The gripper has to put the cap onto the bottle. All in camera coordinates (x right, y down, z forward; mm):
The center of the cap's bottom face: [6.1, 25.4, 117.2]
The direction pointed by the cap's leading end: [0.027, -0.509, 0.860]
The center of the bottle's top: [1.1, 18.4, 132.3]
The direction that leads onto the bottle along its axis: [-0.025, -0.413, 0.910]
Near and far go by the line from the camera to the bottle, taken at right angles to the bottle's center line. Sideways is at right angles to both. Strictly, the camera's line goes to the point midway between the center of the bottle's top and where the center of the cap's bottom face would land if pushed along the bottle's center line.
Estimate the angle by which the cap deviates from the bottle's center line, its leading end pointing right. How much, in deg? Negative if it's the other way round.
4
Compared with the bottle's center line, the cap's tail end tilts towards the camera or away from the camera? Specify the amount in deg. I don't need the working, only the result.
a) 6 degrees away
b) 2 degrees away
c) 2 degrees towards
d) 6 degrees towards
a
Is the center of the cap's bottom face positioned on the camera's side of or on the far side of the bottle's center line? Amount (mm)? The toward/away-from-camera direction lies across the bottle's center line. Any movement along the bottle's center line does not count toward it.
Far side, 0.5 mm
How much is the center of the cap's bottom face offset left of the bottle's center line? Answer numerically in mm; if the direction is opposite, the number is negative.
-4.5
